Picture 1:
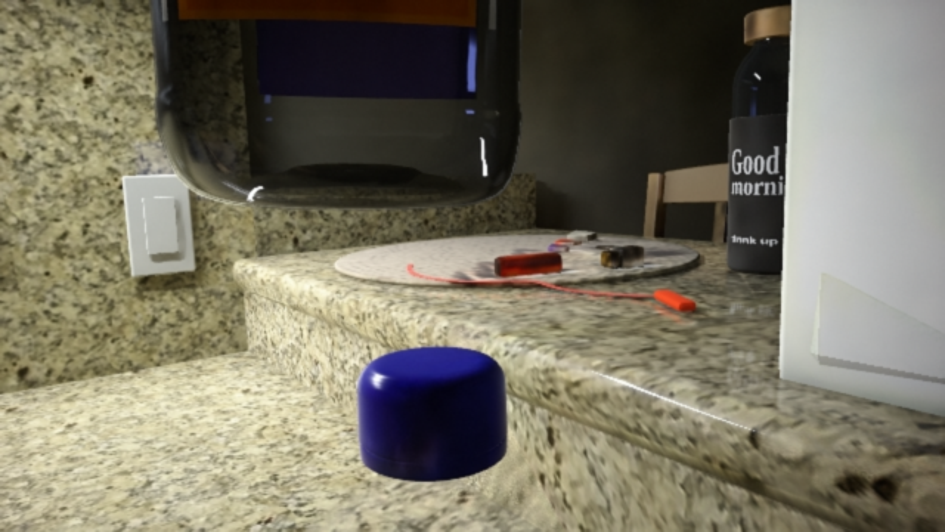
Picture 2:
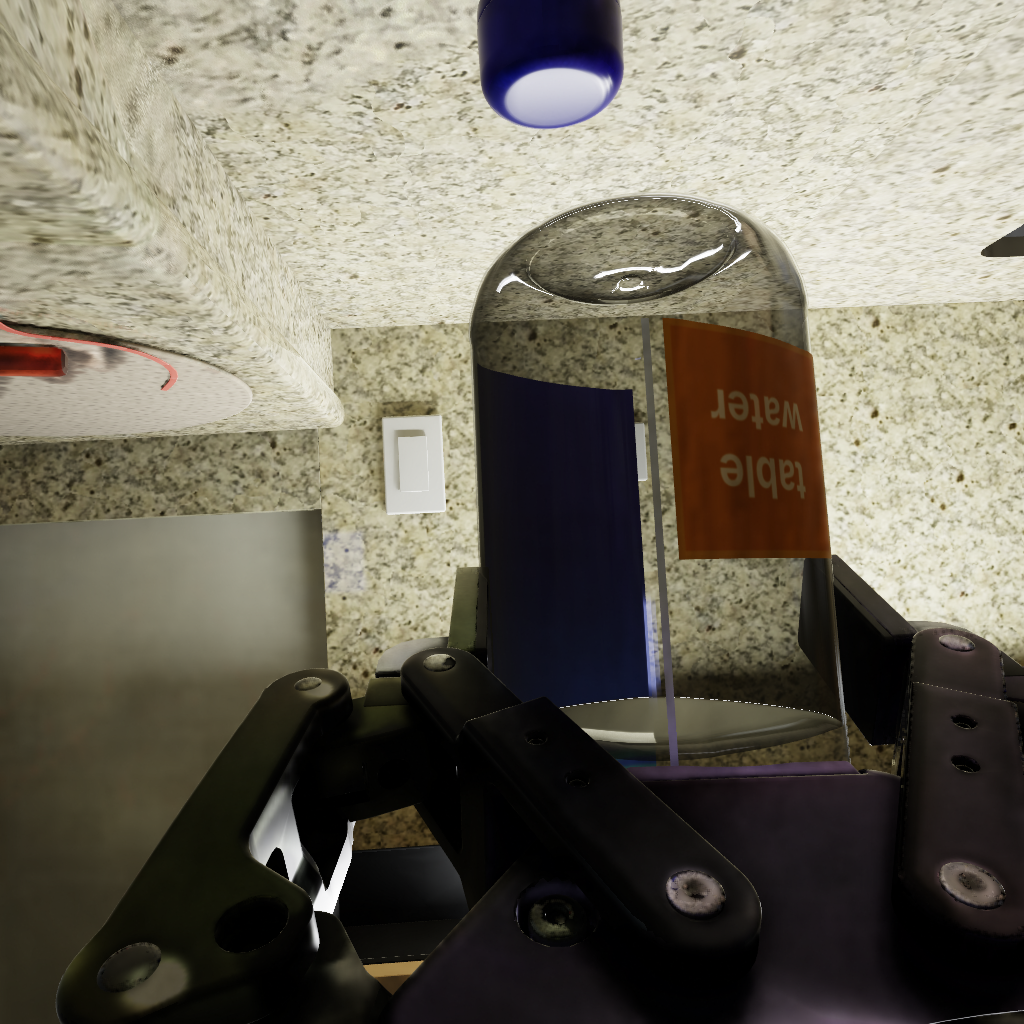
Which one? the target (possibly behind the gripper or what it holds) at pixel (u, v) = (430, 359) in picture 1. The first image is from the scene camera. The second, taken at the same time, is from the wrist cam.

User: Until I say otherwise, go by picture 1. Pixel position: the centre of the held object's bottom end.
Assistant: [355, 197]
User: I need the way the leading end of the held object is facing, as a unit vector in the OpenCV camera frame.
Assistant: [-0.02, 0.98, 0.18]
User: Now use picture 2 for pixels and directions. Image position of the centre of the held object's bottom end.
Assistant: [628, 255]
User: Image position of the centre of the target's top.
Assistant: [553, 99]
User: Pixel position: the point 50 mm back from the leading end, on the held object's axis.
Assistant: [642, 486]
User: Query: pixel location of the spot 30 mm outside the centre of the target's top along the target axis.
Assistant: [561, 237]
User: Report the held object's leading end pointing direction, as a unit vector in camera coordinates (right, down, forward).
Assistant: [-0.04, -0.99, 0.11]
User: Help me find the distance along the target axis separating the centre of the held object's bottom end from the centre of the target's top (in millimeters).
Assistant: 33.9 mm
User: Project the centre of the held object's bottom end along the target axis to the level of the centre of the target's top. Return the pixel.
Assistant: [619, 101]
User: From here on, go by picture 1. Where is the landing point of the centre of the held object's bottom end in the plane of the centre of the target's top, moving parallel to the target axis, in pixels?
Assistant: [364, 371]
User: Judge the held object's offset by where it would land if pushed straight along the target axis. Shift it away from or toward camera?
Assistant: Away
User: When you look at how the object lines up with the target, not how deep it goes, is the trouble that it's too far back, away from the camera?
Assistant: No
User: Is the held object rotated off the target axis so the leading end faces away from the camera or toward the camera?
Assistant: Away
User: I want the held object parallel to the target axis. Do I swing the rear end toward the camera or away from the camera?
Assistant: Away
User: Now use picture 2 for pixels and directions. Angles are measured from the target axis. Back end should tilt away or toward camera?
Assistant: away
